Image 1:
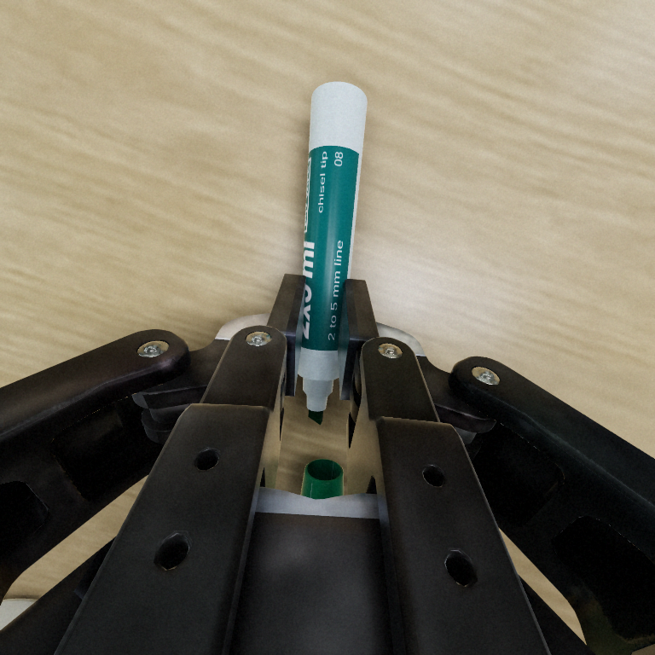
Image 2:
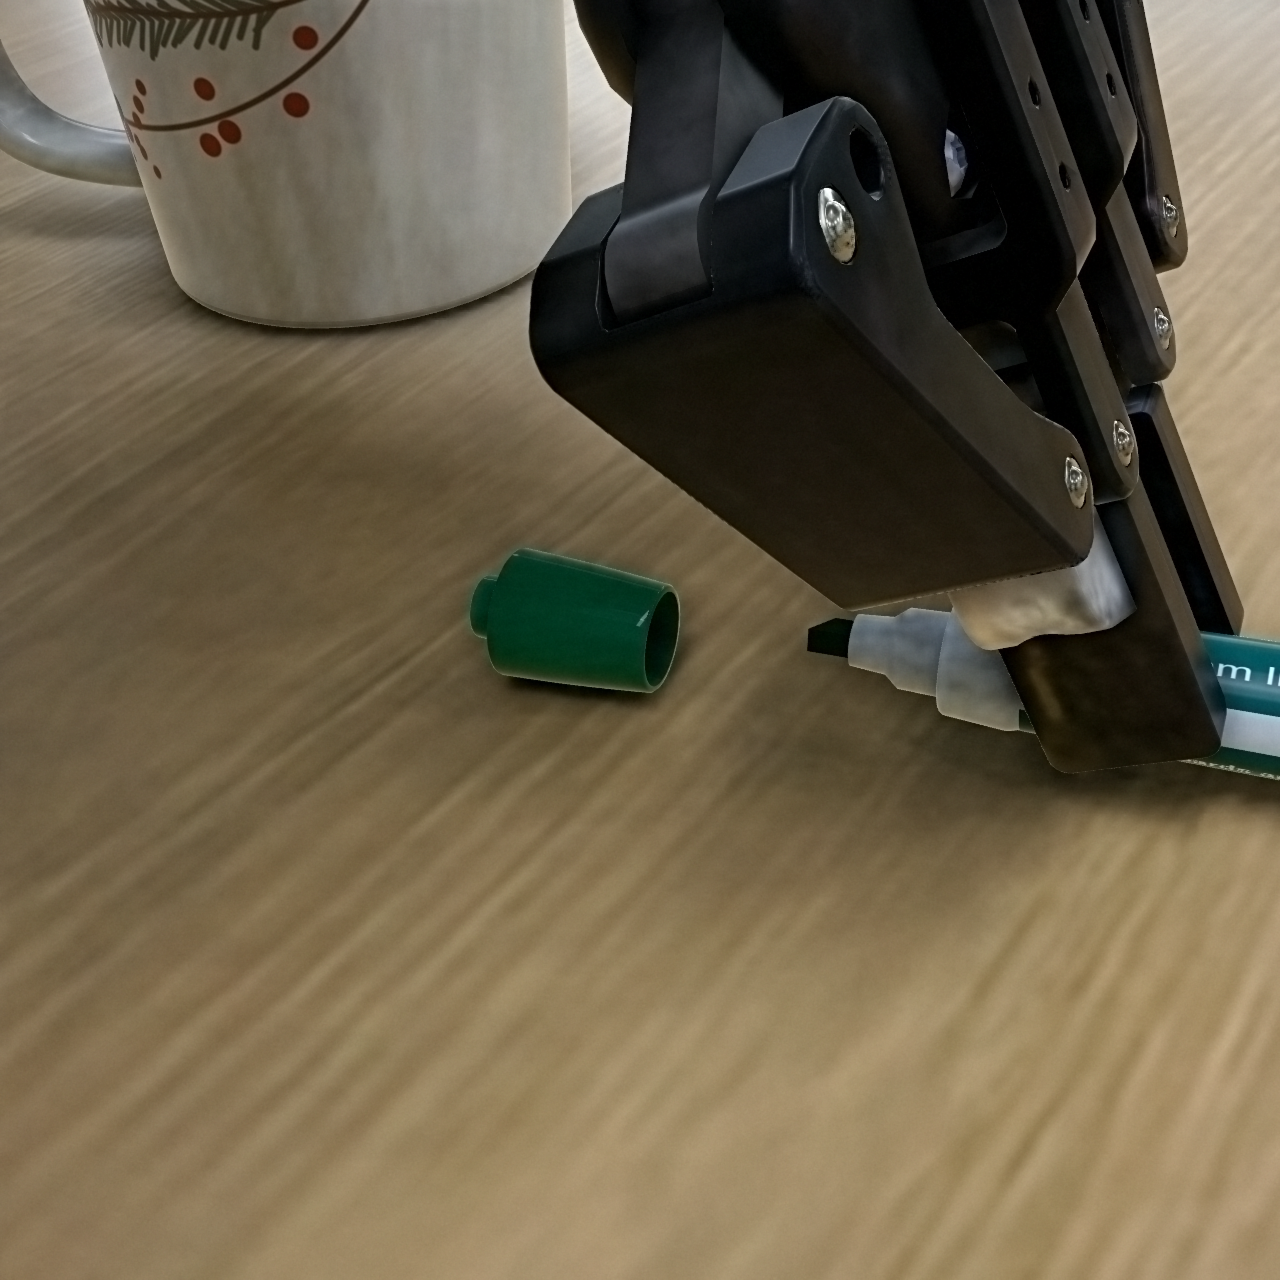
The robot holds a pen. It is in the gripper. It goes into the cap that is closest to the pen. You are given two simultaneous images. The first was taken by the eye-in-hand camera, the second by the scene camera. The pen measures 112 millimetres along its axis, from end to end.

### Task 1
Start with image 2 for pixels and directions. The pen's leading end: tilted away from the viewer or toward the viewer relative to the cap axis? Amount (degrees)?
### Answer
1° away
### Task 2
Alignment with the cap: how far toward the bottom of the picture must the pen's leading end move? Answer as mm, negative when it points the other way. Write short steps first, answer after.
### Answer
Leading end at [810, 635], cap at [662, 639]
Gap along the axis ≈ 20.7 mm
Pushed straight in, it lands at [670, 610]
Its miss has a component of 30.0 px toward the top of the picture
Scale that way ≈ 7.05 px/mm
Offset = 30.0 / 7.05 = 4.3 mm
Answer: 4.3
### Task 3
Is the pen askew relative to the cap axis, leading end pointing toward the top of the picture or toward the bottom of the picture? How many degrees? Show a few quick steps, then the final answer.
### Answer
Leading end at [810, 635]
50 mm back along its center line: [1186, 699]
If it were straight, that would be at [1185, 703]
The difference has a component of 4.6 px toward the top of the picture
At about 7.78 px/mm, that's 4.6 / 7.78 = 0.6 mm
Its tail end leans asin(0.6 / 50) = 1° that way, so its leading end points toward the bottom of the picture
Answer: 1° down
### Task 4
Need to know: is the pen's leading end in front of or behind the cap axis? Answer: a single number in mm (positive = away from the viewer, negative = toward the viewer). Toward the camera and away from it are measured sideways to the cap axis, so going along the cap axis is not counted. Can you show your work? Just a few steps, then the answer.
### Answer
Image 2: leading end at [810, 635], cap at [662, 639]
Image 1: leading end at [317, 422], cap at [324, 469]
Let g be the gap along the axis, d the offset away from image 2's camera, and s the offset downward in image 2
s ≈ -4.3 mm
In image 2 it looks 20.2 mm out along the axis: 0.95 g + 0.3 d = 20.2
In image 1 it looks -3.8 mm across the axis (right is positive): -0.81 d + 0.59 s = -3.8
Solving: g = 20.8 mm, d = 1.6 mm
Answer: 1.6
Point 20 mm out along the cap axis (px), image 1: [327, 422]
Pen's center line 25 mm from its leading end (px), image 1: [322, 359]
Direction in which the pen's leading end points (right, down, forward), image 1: [-0.08, 0.99, 0.15]
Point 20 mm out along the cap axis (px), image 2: [798, 664]
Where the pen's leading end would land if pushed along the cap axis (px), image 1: [314, 472]
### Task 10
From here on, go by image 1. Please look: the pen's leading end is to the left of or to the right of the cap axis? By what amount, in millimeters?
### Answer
3.8 mm left
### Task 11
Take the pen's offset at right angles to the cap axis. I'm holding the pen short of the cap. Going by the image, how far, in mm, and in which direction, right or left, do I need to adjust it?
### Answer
3.8 mm, right
